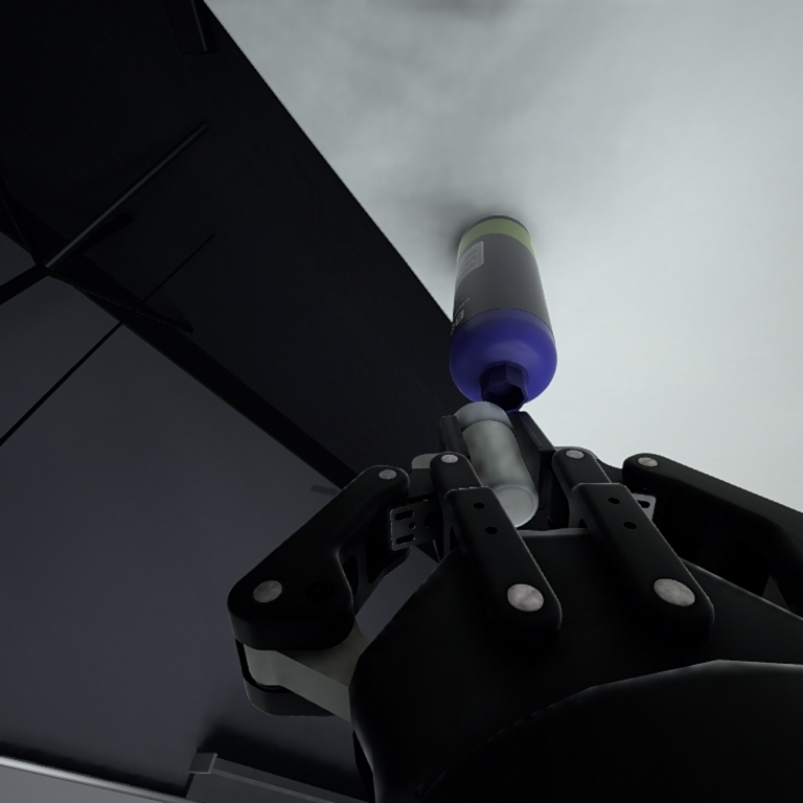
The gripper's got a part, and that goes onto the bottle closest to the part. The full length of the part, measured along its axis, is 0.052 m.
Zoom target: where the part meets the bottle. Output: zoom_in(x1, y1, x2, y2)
zoom_in(320, 330, 600, 610)
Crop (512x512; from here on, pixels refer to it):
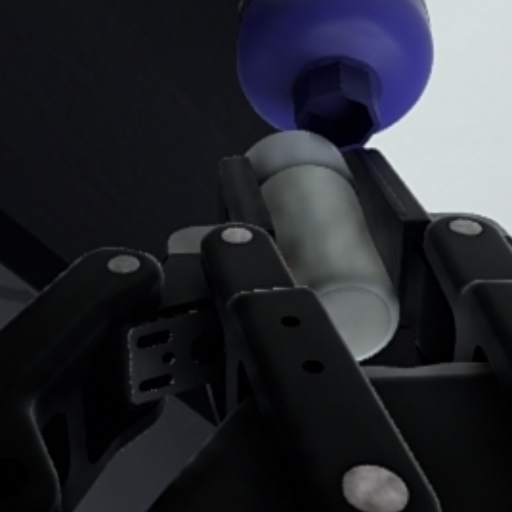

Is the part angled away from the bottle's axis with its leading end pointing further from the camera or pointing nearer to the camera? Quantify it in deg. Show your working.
If it were straight, the part would be seen about 46° from end-on
It's seen about 30° from end-on
Its tail end leans 46 - 30 = 16° nearer to the camera, so its leading end points further from the camera
So: further, 16 degrees

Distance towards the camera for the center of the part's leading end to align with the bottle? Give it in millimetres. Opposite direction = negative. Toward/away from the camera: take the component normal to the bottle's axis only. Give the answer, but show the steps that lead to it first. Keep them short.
Leading end at [290, 180], bottle at [337, 122]
Gap along the axis ≈ 15.4 mm
Pushed straight on, it lands at [290, 134]
Its miss has a component of 9.5 px further from the camera
Scale that way ≈ 3.15 px/mm
Offset = 9.5 / 3.15 = 3.0 mm
So: 3.0

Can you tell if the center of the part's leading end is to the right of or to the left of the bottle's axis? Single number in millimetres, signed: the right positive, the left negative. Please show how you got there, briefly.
Leading end at [290, 180], bottle at [337, 122]
Gap along the axis ≈ 15.4 mm
Pushed straight on, it lands at [290, 134]
Its miss has a component of 47.4 px to the left
Scale that way ≈ 4.3 px/mm
Offset = 47.4 / 4.3 = 11.0 mm
So: -11.0
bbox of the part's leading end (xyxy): [235, 129, 345, 228]
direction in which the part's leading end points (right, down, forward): [-0.02, -0.41, 0.91]
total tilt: 20 degrees
